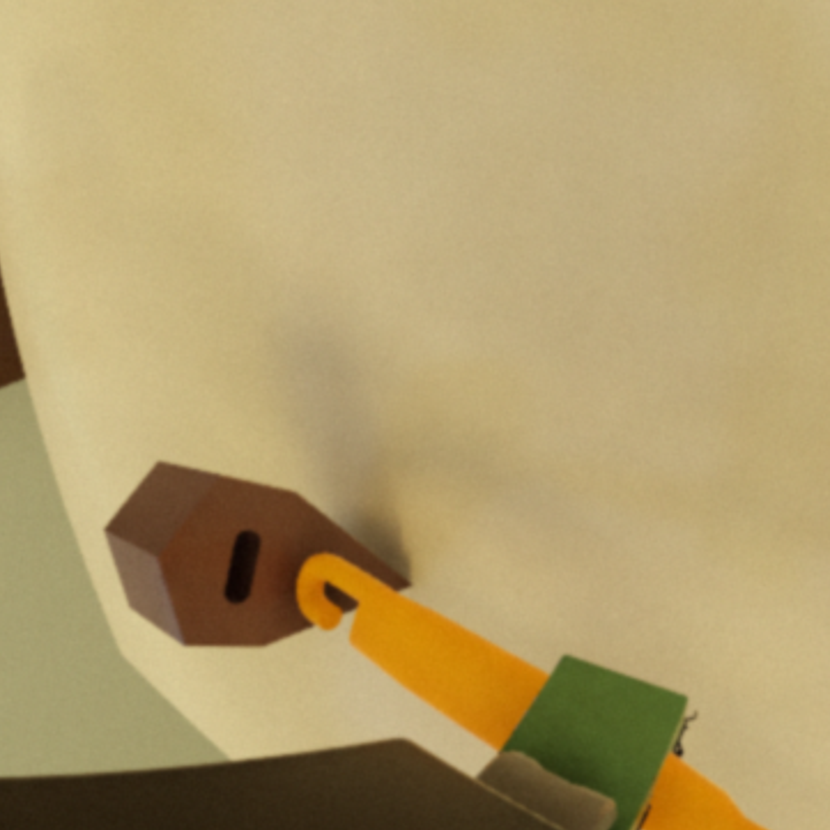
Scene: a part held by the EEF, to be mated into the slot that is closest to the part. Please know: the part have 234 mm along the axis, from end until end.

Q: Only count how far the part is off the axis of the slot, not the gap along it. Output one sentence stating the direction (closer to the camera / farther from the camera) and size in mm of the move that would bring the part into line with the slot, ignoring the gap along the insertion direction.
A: Move it 16 mm closer to the camera.
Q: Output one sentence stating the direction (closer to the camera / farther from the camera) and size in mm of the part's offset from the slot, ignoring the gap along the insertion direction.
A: The part is 16 mm farther from the camera.
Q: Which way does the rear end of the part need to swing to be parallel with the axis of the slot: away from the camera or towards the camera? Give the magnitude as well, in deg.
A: Away, 1.1°
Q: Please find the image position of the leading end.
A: [304, 574]
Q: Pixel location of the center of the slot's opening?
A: [242, 567]
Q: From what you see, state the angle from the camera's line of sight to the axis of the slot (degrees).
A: 37.0°
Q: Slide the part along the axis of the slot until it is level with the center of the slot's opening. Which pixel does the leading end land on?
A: [296, 571]
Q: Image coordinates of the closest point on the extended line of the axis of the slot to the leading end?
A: [249, 570]
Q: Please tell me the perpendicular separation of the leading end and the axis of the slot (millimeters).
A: 17 mm
